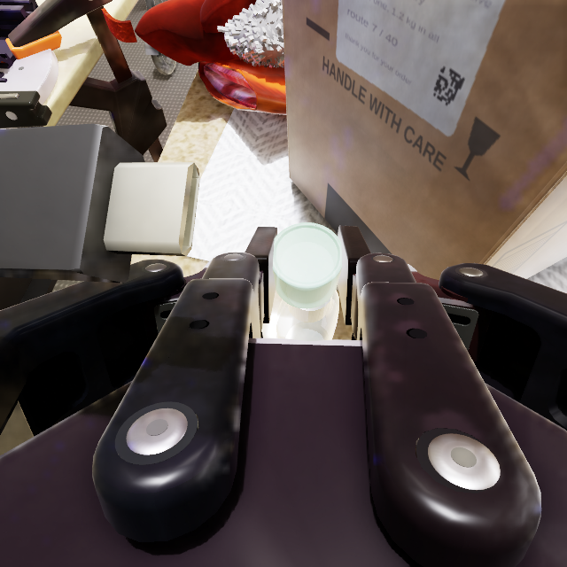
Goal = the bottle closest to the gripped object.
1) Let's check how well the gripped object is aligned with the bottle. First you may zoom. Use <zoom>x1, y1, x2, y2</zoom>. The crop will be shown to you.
<zoom>270, 220, 370, 320</zoom>
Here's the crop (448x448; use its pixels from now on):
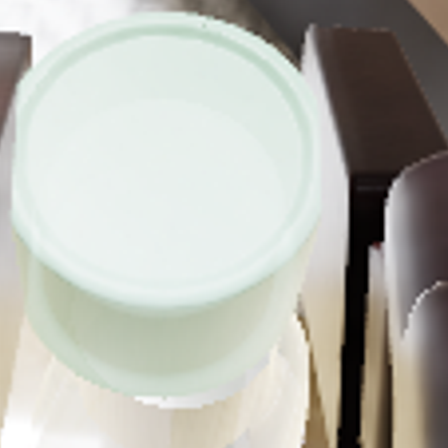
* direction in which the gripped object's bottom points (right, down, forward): [0.04, 0.40, 0.92]
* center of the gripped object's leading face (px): (157, 266)
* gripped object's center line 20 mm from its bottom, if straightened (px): (163, 139)
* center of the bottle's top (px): (177, 310)
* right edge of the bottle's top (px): (284, 317)
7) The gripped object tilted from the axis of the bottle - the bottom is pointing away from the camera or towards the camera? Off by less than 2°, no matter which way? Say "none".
away
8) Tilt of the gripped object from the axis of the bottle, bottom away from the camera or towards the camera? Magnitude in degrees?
away, 4°
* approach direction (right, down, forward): [0.04, 0.45, 0.89]
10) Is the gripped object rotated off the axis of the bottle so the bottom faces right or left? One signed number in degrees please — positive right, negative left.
0
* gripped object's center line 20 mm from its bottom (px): (162, 154)
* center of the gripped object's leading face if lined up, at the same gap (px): (180, 269)
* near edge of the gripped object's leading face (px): (148, 400)
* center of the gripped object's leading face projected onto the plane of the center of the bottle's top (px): (155, 307)
